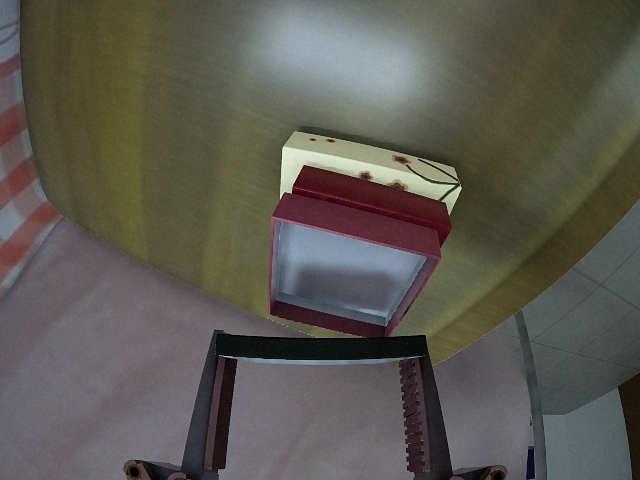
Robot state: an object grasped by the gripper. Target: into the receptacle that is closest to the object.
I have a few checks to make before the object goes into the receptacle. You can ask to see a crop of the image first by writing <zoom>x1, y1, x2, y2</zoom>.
<zoom>170, 120, 530, 480</zoom>
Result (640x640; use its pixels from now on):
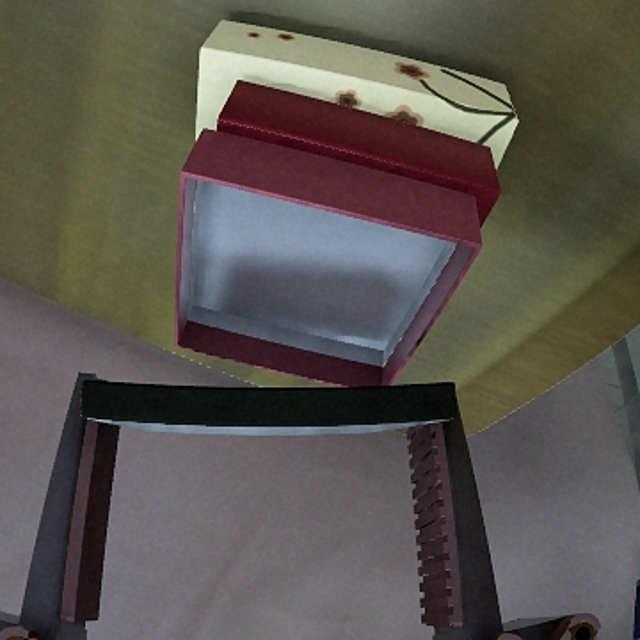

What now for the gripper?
Swing the object's rear end 12° left and 22° to the near side, pivoting on its leading end. Twist it 4° clockwise, as seen from its rear end. Shift the object 5.0 mm right. Then slide it straight in.

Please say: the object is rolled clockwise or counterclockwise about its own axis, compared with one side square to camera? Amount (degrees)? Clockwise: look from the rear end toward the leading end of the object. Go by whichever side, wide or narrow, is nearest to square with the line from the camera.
Clockwise, 2°

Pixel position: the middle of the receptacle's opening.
(302, 307)

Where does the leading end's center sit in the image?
(264, 403)

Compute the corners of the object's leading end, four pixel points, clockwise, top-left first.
(81, 378), (456, 380), (370, 410), (149, 408)

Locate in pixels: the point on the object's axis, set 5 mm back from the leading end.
(264, 421)

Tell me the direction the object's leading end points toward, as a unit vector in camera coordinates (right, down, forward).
[0.00, -0.90, 0.43]

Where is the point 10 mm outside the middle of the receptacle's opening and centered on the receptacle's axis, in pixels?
(297, 333)

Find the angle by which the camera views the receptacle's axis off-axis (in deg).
52°

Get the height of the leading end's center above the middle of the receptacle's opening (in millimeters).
34.7 mm

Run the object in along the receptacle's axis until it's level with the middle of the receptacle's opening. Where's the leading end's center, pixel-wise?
(286, 305)
